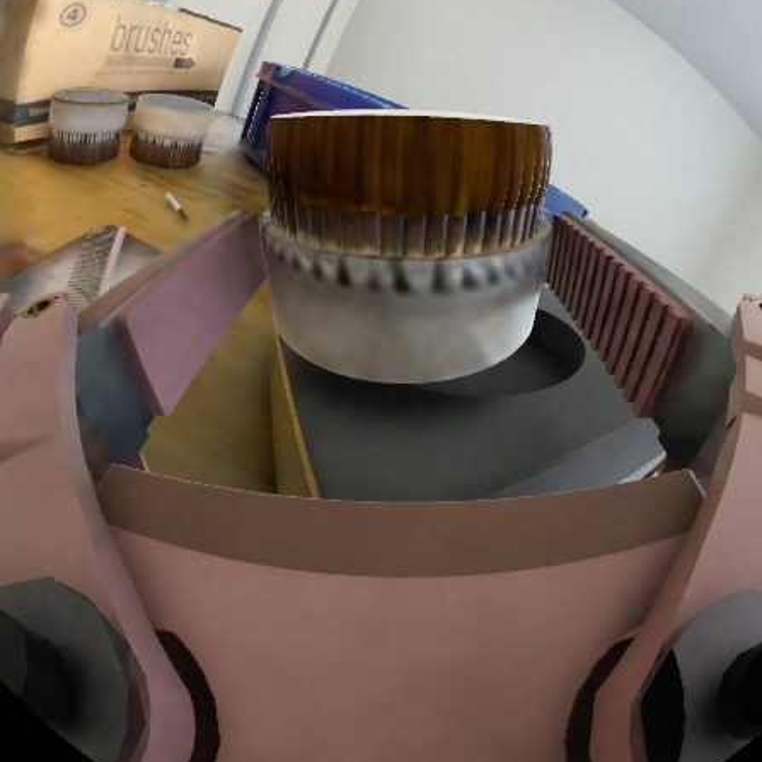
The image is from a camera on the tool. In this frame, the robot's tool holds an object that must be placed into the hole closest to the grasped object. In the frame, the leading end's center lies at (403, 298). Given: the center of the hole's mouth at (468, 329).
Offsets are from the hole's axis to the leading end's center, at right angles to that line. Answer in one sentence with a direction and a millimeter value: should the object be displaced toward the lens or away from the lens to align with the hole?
It should be displaced 11.5 mm away from the lens.

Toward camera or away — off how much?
11.5 mm toward the camera.

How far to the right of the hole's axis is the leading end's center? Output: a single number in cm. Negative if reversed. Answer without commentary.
-2.24

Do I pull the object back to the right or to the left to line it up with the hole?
right

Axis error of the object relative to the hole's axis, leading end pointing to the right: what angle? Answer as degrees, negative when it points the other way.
-0.6

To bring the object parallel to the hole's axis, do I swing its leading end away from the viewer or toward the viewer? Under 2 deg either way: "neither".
Toward

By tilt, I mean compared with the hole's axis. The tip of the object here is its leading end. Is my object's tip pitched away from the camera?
Yes.
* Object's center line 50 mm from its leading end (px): (408, 135)
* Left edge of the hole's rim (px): (351, 321)
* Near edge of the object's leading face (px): (383, 384)
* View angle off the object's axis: 60.9 deg
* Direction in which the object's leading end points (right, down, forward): [-0.03, 0.86, 0.51]
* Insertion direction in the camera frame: [-0.04, 0.93, 0.35]
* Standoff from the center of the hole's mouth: 1.44 cm
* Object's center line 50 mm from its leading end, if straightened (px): (409, 135)
